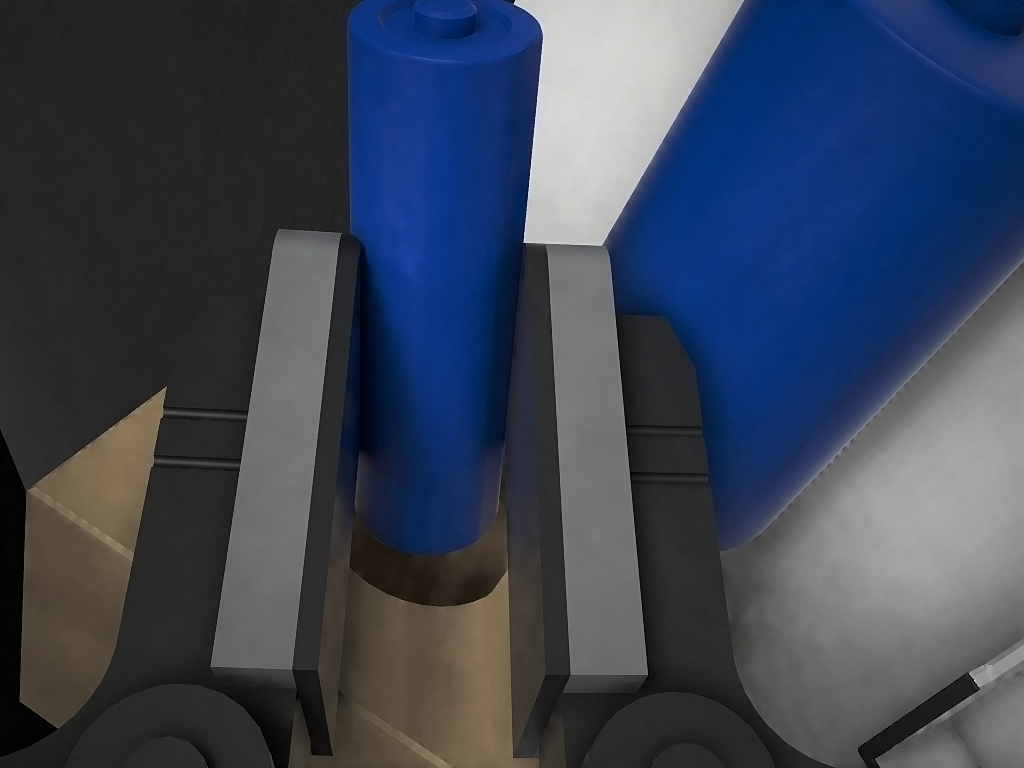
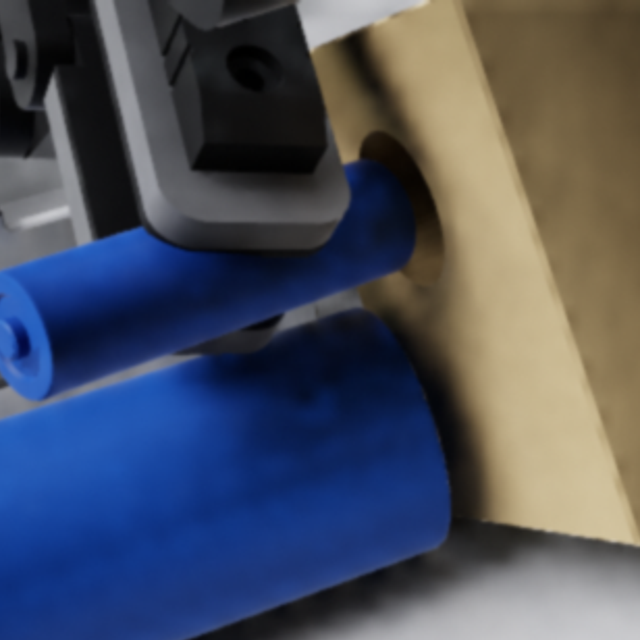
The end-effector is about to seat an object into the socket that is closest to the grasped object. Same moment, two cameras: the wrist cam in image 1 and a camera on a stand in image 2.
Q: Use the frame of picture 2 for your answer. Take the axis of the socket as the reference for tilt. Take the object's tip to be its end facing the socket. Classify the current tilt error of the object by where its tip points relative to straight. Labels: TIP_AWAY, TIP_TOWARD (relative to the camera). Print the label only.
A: TIP_AWAY
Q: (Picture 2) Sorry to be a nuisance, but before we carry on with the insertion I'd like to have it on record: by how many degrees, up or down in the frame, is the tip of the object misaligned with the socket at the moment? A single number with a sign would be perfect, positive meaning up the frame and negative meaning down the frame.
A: -2°
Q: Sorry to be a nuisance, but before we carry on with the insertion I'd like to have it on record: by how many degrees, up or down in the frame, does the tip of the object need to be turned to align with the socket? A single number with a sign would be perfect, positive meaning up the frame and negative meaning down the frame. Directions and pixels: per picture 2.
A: +2°
